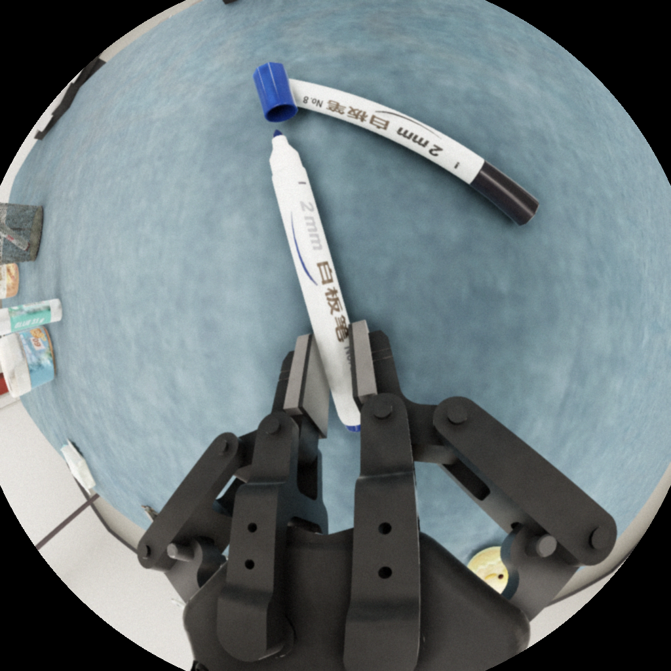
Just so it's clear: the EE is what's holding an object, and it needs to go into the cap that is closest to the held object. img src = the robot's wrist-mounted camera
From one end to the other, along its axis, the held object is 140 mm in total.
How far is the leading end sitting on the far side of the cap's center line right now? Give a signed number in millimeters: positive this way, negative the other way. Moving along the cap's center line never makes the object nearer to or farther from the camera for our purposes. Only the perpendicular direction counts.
6
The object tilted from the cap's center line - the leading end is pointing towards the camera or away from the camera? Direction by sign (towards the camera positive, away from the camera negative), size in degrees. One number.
-6
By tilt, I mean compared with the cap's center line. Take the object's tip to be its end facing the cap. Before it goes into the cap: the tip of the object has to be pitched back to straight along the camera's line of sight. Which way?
Toward the lens
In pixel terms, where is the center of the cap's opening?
(281, 113)
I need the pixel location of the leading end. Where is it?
(276, 130)
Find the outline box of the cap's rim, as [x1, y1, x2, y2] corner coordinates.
[266, 104, 295, 121]
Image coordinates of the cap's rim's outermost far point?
(283, 120)
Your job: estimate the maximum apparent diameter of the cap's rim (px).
30
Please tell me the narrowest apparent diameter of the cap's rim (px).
15
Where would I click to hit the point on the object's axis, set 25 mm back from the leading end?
(288, 172)
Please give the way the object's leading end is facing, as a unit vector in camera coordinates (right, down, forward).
[-0.27, -0.95, -0.16]
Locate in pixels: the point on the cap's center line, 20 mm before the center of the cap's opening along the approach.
(291, 147)
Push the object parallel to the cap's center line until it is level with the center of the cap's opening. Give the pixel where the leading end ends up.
(274, 122)
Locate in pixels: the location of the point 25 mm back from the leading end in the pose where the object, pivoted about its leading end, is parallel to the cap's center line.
(288, 174)
